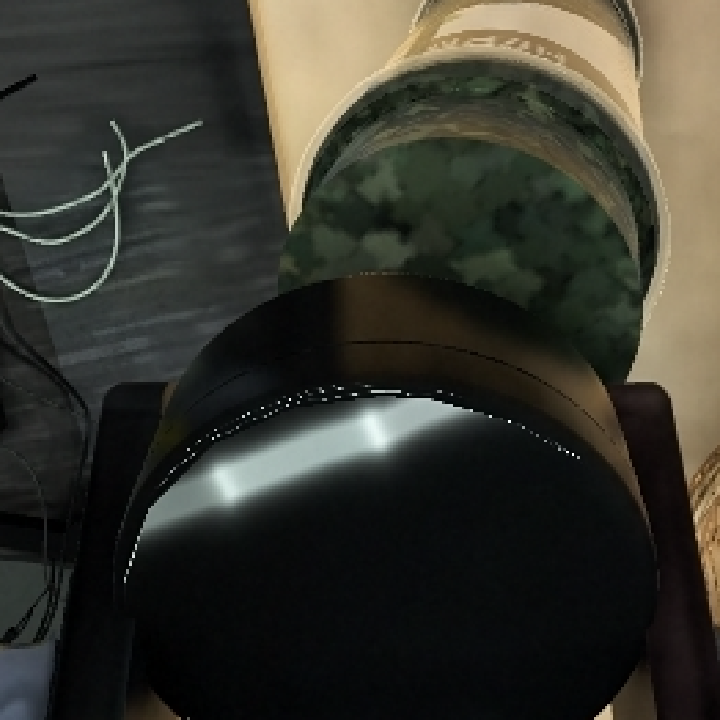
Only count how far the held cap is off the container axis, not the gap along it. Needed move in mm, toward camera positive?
14.3 mm
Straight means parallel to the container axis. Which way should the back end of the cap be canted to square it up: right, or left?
It should be canted left.
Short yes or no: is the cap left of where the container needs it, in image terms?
Yes
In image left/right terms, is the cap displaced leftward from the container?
Yes
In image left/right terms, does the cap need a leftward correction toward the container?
No
